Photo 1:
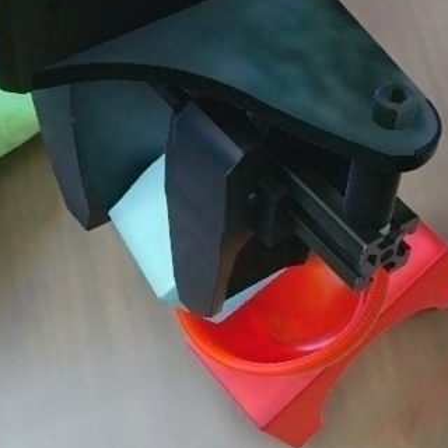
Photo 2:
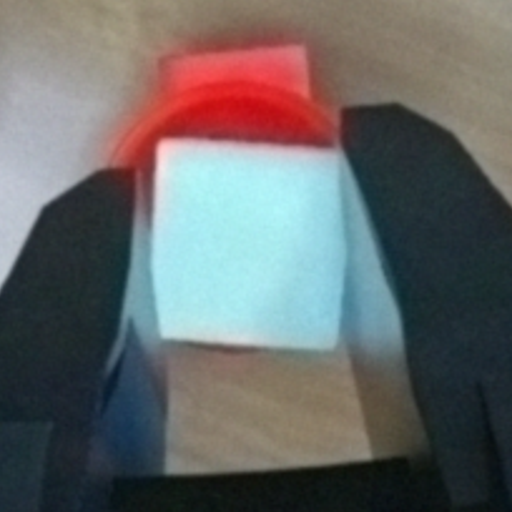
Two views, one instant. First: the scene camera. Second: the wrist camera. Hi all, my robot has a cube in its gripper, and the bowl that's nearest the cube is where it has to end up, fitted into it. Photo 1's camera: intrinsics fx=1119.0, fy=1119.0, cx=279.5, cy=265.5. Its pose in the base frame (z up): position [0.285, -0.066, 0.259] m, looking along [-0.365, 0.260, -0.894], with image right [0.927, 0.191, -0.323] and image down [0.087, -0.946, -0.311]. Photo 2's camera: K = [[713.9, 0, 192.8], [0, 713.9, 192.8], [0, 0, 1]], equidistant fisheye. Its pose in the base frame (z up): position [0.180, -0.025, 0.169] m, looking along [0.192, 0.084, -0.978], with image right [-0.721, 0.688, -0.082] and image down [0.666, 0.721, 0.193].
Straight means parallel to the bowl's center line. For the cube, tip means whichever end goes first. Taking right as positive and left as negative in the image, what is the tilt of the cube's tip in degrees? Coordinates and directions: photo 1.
5°
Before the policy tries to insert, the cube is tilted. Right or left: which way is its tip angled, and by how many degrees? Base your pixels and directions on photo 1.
Right, 5 degrees
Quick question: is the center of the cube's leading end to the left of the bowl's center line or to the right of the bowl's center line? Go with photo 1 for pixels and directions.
left
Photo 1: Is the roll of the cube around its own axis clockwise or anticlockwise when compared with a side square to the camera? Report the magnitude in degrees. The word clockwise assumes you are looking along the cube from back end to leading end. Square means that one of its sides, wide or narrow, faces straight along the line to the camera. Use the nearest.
24° clockwise
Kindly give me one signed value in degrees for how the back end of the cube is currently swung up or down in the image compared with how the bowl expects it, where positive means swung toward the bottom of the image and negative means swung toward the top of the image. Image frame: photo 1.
+4°
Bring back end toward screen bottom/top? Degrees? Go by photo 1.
Toward screen top, 4°
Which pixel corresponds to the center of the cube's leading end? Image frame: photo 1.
[236, 243]
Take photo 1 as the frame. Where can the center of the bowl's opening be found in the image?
[275, 262]
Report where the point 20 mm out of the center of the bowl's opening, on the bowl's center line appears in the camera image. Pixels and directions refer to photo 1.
[240, 229]
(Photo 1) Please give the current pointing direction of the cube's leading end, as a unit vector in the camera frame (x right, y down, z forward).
[0.41, 0.24, 0.88]
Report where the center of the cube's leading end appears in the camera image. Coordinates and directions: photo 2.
[250, 224]
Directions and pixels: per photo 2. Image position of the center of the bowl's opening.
[236, 224]
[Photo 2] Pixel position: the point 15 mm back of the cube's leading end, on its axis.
[249, 238]
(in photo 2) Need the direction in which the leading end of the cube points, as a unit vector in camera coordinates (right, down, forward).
[0.08, -0.08, 0.99]
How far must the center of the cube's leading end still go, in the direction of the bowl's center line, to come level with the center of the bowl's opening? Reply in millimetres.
12.7 mm
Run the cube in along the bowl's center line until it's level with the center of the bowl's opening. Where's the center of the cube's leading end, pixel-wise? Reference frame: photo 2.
[250, 206]
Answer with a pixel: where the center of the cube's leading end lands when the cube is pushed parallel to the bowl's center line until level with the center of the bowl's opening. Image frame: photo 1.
[258, 263]
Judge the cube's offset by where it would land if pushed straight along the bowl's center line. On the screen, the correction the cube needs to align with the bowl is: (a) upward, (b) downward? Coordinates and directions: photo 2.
(b) downward
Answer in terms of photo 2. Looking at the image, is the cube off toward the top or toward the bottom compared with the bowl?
It's off toward the top of the image.
